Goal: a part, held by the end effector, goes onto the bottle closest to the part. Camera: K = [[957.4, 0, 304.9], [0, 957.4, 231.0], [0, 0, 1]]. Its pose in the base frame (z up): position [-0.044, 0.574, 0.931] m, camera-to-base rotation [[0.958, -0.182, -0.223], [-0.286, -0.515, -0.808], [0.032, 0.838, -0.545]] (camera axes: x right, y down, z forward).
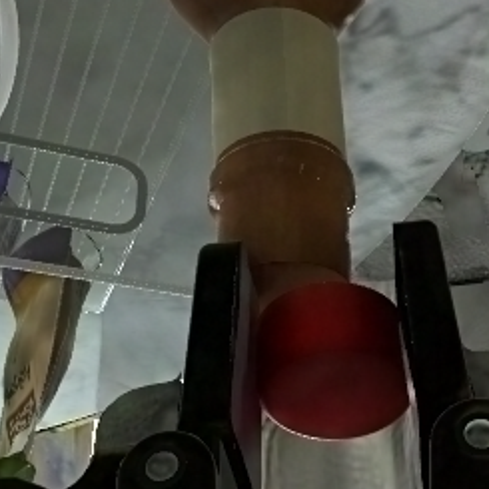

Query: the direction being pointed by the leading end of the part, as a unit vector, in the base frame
[-0.03, -0.20, -0.98]
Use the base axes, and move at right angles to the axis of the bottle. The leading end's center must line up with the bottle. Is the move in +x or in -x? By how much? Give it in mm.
-x, 7 mm
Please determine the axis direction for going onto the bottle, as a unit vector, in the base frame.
[0.00, 0.00, -1.00]
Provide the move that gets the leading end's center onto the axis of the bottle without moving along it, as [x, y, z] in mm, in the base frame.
[-7.4, -0.5, 0.0]
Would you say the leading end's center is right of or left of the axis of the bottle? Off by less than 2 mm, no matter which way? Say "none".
right
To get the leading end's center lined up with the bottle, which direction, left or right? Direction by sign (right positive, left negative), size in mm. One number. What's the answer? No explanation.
-7
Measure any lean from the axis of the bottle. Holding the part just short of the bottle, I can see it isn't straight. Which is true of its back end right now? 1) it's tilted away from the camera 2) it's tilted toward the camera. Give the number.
2
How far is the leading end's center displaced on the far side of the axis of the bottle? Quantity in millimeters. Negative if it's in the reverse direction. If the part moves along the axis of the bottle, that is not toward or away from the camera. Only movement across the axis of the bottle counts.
-2
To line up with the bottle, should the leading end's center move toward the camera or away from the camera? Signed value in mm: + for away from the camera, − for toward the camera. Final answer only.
2
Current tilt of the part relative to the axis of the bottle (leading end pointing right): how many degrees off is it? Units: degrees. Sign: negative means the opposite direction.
1
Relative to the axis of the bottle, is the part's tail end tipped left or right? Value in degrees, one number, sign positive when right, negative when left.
-1
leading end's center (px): (330, 333)
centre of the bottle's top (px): (285, 296)
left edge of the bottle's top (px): (217, 299)
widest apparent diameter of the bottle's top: 134 px
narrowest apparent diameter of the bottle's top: 66 px
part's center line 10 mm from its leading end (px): (331, 385)
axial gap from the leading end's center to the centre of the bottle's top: 8 mm
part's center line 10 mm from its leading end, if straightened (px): (333, 391)
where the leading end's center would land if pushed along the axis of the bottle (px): (327, 287)
